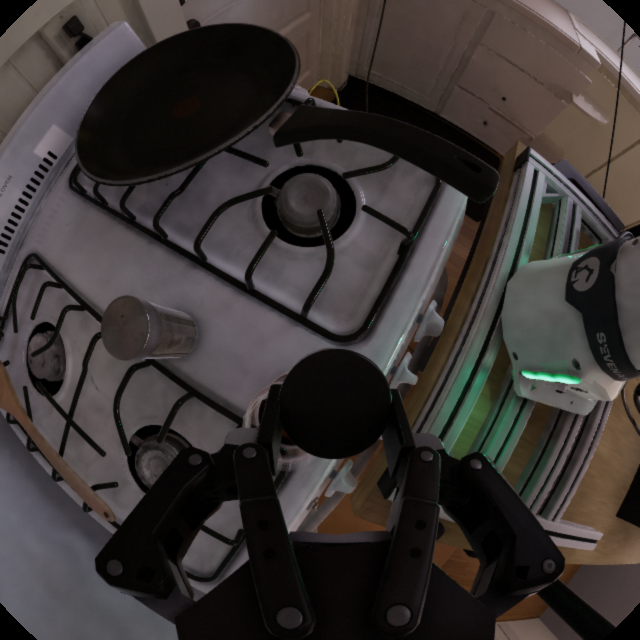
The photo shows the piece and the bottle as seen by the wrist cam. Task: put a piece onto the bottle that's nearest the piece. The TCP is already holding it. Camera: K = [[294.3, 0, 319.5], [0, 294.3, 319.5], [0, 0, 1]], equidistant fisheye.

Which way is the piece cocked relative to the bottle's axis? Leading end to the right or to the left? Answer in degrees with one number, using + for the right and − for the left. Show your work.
Leading end at [332, 398]
10 mm back along its center line: [334, 402]
If it were straight, that would be at [334, 402]
The difference has a component of 0.3 px to the right
At about 2.22 px/mm, that's 0.3 / 2.22 = 0.1 mm
Its rear end leans asin(0.1 / 10) = 1° that way, so its leading end points to the left
So: -1
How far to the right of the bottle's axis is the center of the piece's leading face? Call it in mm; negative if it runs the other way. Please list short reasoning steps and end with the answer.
Leading end at [332, 398], bottle at [282, 433]
Gap along the axis ≈ 5.7 mm
Pushed straight on, it lands at [332, 396]
Its miss has a component of 49.5 px to the right
Scale that way ≈ 1.98 px/mm
Offset = 49.5 / 1.98 = 25.0 mm
So: 25.0
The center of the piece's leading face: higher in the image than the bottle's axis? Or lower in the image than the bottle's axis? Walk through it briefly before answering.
Leading end at [332, 398], bottle at [282, 433]
Gap along the axis ≈ 5.7 mm
Pushed straight on, it lands at [332, 396]
Its miss has a component of 36.9 px toward the top of the picture
Scale that way ≈ 1.9 px/mm
Offset = 36.9 / 1.9 = 19.4 mm
So: higher
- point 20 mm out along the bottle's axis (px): [278, 445]
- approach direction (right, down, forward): [-0.02, 0.10, 1.00]
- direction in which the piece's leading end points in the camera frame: [-0.04, 0.08, 1.00]
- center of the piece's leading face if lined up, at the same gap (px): [281, 436]
